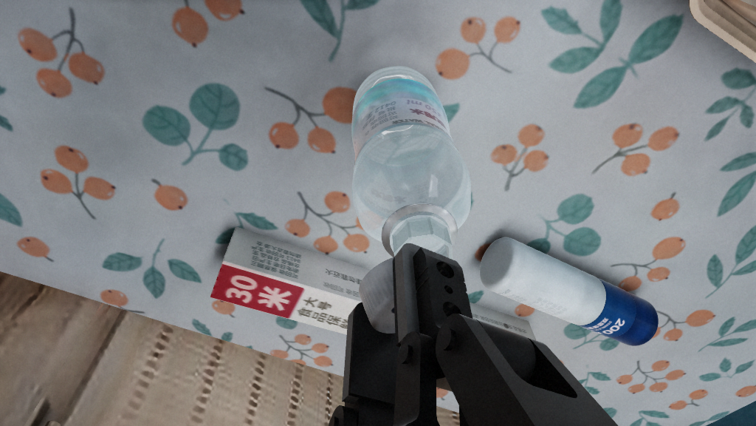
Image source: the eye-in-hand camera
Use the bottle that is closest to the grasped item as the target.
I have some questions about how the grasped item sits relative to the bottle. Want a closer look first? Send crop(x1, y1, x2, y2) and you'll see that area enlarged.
crop(260, 130, 480, 350)
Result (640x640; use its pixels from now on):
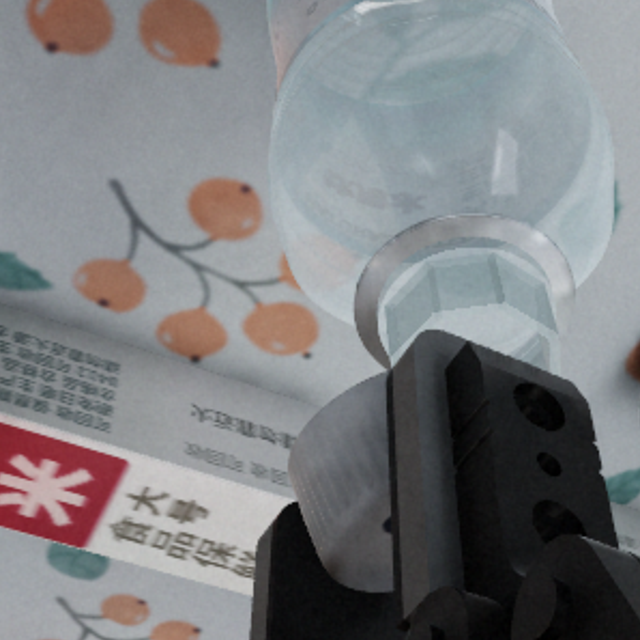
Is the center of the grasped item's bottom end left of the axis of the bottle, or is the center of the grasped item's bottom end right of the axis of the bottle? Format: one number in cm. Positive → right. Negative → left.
-1.20
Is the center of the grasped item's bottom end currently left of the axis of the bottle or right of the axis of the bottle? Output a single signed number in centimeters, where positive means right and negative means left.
-1.20
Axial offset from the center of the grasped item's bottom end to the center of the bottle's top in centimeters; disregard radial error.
0.95 cm
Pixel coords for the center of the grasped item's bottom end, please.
(394, 435)
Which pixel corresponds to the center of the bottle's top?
(476, 372)
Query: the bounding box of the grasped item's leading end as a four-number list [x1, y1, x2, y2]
[286, 359, 497, 504]
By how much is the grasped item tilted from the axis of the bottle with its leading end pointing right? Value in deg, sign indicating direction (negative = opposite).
-16
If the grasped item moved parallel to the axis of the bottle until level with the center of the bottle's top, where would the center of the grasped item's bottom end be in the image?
(389, 386)
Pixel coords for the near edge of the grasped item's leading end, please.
(389, 368)
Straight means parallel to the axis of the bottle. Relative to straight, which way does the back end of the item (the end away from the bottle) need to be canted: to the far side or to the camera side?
Camera side
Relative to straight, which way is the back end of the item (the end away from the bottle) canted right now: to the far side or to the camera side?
Far side
